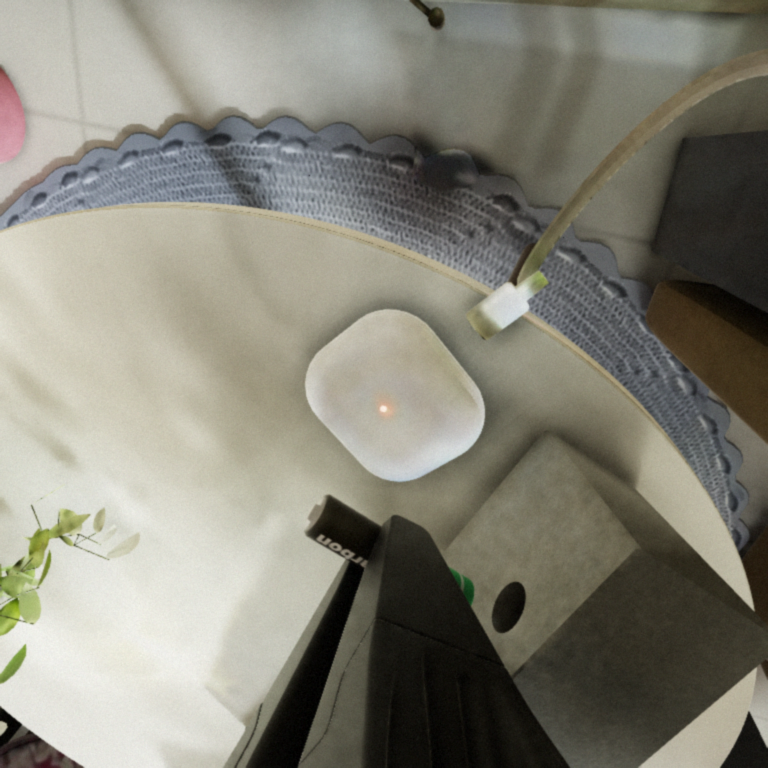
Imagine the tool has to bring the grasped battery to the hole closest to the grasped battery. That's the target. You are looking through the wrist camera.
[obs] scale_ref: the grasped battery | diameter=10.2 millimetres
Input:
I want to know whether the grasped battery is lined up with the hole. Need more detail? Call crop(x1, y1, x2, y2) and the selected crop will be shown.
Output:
crop(320, 510, 570, 760)
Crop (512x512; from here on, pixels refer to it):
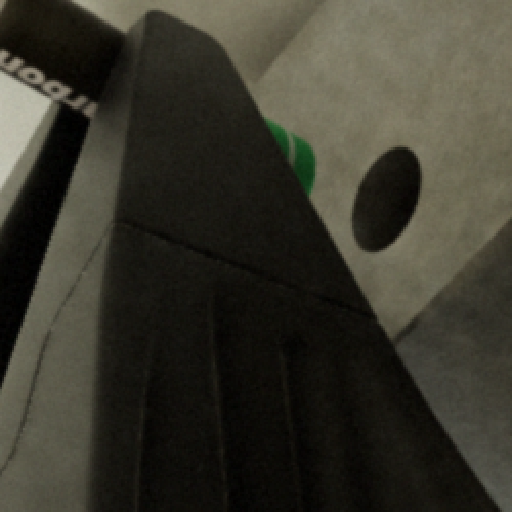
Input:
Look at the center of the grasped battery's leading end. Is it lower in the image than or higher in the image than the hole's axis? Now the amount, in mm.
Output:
Lower, 4.4 mm
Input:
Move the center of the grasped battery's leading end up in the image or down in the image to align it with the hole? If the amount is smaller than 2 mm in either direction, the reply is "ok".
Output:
Up
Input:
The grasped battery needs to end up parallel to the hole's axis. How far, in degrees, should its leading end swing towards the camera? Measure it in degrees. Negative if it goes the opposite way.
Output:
8
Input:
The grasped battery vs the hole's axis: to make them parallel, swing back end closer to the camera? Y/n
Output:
No
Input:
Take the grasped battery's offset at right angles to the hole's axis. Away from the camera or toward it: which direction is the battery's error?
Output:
Toward the camera.
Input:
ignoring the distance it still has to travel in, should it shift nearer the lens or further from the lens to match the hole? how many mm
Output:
further from the lens, 1.0 mm
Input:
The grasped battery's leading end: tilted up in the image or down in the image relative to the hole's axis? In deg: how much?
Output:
Up, 1°
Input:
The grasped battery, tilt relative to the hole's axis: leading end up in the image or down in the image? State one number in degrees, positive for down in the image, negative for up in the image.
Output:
-1
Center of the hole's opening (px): x=385, y=197
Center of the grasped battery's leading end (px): x=290, y=183
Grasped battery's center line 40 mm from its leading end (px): x=15, y=21
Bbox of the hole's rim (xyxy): [352, 147, 421, 252]
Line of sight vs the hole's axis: 59°
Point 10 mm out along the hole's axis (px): x=319, y=157
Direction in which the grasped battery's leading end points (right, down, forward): [0.79, 0.56, 0.24]
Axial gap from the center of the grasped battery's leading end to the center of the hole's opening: 12.5 mm
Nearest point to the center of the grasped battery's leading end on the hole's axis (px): x=303, y=147
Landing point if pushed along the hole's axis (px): x=374, y=235
